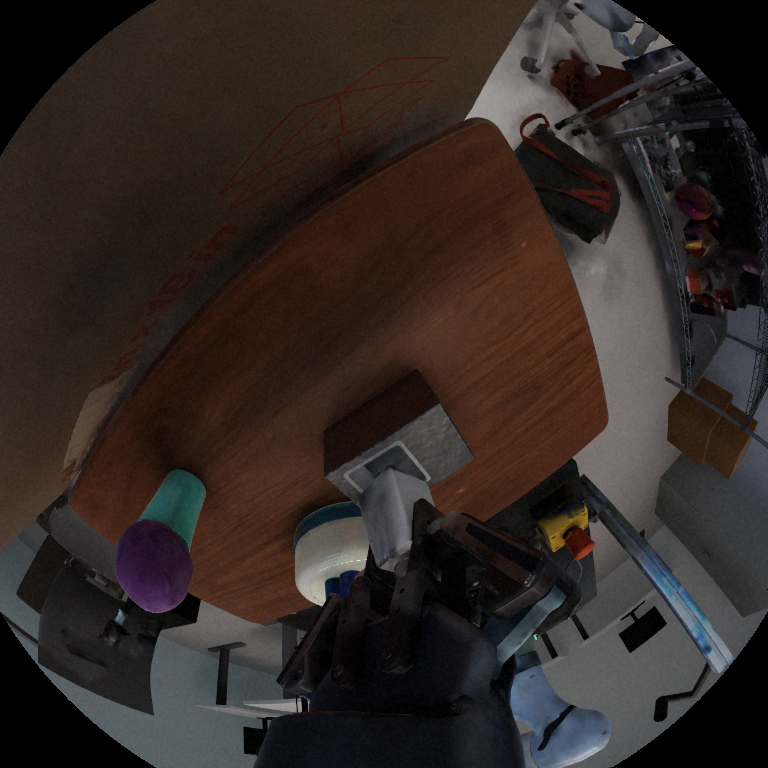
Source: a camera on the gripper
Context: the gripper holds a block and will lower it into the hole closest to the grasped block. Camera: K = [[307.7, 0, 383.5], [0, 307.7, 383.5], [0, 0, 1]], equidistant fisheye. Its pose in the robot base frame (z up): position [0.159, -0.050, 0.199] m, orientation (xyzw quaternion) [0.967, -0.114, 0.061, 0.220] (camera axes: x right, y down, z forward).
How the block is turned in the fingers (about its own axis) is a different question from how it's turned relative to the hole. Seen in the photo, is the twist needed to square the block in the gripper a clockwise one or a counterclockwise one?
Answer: It's a clockwise twist.

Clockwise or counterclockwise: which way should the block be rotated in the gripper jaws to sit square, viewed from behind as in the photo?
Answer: Clockwise

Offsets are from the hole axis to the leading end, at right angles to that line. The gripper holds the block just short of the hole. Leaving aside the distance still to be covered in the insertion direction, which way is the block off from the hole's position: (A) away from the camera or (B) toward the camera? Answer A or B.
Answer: A

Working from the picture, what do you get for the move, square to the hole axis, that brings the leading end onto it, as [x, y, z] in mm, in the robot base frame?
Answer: [-0.3, 11.7, 0.0]

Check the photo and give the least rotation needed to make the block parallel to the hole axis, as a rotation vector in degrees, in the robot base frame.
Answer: [1, 0, 0]

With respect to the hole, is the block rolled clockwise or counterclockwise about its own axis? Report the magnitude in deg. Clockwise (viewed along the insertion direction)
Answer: 19 degrees counterclockwise

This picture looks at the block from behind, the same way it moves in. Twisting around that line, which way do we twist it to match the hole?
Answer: Clockwise.

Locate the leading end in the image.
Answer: (392, 490)

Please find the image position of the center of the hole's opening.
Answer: (388, 477)

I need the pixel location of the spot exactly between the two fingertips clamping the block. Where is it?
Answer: (408, 526)

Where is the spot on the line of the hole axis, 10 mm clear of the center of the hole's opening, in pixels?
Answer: (391, 488)

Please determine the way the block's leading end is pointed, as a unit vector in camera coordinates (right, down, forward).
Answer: [-0.17, -0.40, 0.90]

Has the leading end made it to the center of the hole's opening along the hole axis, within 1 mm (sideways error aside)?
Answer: yes

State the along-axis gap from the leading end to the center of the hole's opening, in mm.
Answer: 0.8

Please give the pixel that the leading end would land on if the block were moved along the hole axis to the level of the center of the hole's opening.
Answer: (392, 489)
